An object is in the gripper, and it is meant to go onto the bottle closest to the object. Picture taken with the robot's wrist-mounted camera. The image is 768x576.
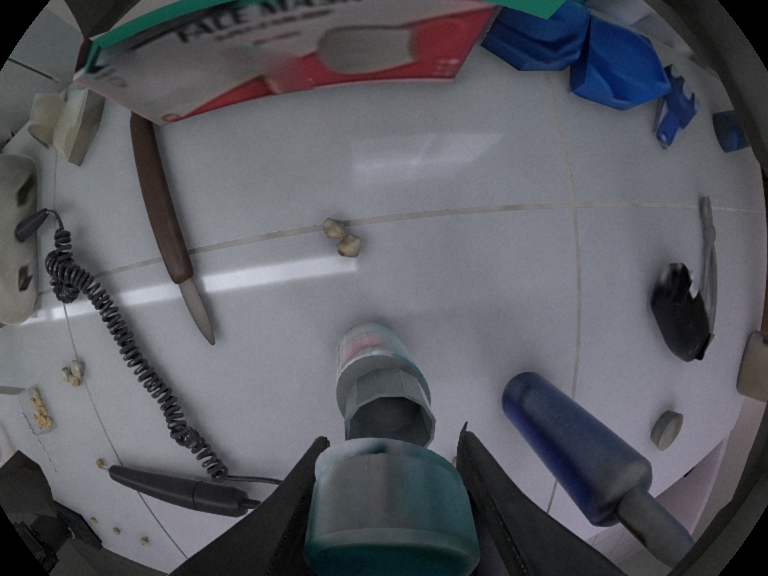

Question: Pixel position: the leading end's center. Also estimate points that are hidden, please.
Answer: (389, 490)

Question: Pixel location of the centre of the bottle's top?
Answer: (390, 432)

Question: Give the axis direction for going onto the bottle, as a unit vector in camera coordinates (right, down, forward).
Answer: [-0.06, -0.14, 0.99]

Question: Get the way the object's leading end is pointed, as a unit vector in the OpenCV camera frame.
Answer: [0.06, -0.33, 0.94]

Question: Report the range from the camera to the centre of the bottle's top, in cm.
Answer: 10.4 cm

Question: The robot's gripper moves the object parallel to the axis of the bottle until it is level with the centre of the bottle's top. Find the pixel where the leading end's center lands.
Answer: (382, 430)

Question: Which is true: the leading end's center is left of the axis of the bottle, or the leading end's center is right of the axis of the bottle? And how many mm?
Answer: 2.4 mm left

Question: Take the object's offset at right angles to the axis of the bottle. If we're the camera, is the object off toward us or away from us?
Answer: toward us

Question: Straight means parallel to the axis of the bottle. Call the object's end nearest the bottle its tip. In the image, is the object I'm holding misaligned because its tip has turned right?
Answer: Yes

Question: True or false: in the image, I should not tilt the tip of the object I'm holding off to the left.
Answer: False

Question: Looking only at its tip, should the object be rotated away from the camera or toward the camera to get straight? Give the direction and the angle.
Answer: Away from the camera, 11°

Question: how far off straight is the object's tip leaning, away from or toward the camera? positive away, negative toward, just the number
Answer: -11°
